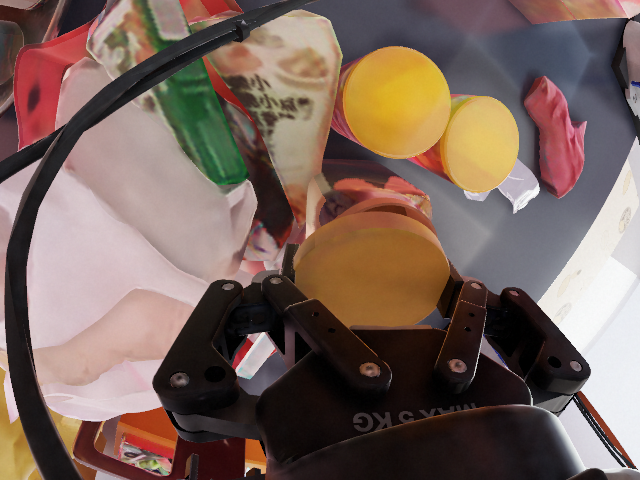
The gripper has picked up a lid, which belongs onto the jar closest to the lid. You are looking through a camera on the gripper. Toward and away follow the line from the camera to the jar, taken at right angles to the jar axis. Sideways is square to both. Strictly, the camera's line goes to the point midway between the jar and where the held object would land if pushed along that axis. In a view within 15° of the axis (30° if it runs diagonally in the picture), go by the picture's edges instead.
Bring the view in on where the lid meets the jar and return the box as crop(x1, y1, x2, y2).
crop(220, 40, 570, 390)
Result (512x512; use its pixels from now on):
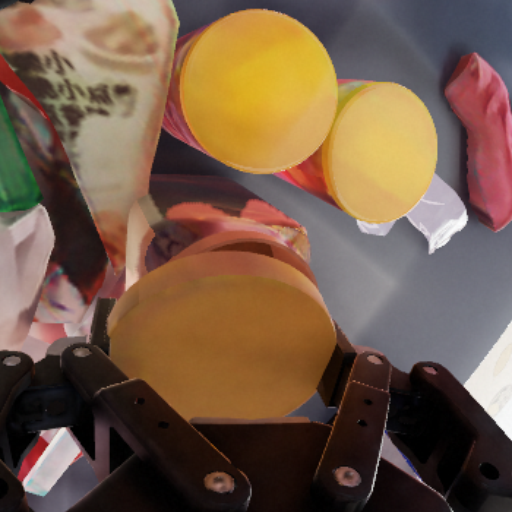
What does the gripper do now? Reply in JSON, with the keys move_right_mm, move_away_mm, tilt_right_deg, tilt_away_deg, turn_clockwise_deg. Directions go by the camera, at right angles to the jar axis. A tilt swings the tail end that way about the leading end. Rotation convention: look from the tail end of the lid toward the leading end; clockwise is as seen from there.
{"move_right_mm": 10.5, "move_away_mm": 12.0, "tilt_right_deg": 14, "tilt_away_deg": -6, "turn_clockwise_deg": 0}
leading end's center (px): [218, 347]
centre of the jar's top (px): [238, 325]
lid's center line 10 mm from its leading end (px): [221, 368]
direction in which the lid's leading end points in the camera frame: [0.01, -0.62, 0.78]
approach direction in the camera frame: [-0.14, -0.44, 0.89]
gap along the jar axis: 21 mm
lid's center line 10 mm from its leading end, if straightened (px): [226, 364]
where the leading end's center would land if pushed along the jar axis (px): [202, 317]
